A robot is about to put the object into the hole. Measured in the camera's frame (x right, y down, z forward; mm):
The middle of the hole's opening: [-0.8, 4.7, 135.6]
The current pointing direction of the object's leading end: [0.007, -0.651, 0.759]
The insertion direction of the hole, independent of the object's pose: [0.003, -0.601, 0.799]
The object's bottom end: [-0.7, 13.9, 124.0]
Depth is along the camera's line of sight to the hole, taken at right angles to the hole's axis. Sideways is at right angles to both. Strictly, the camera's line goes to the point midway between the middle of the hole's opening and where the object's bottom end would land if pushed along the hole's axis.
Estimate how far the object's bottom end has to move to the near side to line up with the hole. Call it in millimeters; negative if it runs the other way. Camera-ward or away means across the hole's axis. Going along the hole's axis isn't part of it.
0.4
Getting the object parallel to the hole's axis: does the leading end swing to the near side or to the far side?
Far side
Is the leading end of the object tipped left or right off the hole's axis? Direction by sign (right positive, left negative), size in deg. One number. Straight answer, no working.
0
